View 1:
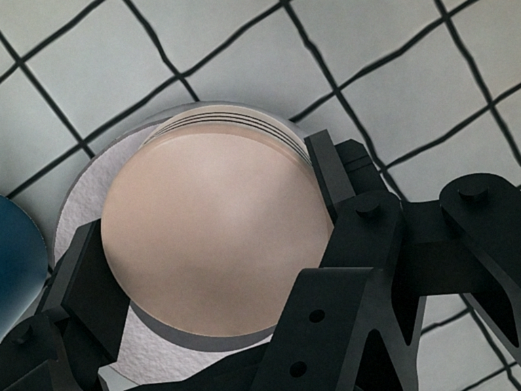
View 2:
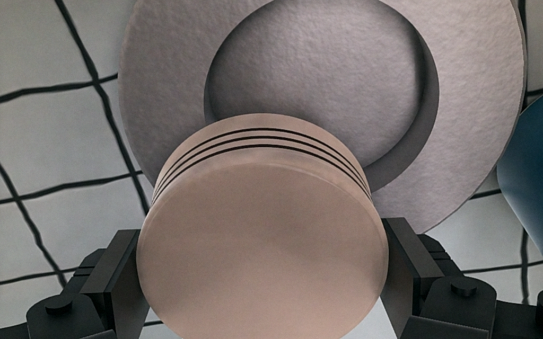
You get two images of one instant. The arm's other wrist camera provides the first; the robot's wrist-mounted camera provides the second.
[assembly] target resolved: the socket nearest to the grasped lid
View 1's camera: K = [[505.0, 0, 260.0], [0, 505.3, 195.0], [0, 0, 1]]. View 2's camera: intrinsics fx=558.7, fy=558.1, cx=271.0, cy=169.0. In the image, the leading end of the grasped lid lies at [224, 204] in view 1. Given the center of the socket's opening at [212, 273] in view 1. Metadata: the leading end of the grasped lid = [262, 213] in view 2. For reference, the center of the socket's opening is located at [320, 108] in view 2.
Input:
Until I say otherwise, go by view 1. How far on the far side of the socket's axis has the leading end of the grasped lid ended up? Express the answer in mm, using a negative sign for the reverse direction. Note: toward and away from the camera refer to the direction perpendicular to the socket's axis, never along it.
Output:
-31.9

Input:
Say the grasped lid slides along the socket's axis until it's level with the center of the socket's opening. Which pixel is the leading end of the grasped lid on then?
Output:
[227, 190]

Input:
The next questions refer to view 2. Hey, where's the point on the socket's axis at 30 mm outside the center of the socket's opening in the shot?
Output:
[330, 160]

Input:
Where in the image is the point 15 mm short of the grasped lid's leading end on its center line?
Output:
[262, 244]

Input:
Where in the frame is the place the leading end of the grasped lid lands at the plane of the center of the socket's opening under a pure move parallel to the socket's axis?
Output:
[262, 188]

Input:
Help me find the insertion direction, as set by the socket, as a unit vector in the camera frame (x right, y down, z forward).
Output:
[0.00, -0.51, 0.86]

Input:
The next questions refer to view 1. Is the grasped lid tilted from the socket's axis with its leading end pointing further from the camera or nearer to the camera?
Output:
Nearer

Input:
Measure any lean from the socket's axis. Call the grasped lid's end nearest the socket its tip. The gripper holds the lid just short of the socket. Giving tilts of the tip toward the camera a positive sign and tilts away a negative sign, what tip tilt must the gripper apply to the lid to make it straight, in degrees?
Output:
-3°

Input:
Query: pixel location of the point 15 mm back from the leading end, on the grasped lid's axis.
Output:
[220, 223]

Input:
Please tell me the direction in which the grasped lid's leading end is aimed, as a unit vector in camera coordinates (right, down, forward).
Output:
[0.01, -0.36, 0.93]

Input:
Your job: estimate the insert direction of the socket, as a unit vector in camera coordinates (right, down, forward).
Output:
[0.00, -0.31, 0.95]

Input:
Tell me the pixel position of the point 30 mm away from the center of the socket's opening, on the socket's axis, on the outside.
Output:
[203, 317]

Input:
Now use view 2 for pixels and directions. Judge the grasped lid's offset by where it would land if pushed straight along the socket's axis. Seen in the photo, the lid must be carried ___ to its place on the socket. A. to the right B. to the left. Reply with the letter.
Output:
A

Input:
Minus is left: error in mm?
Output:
-18.8 mm
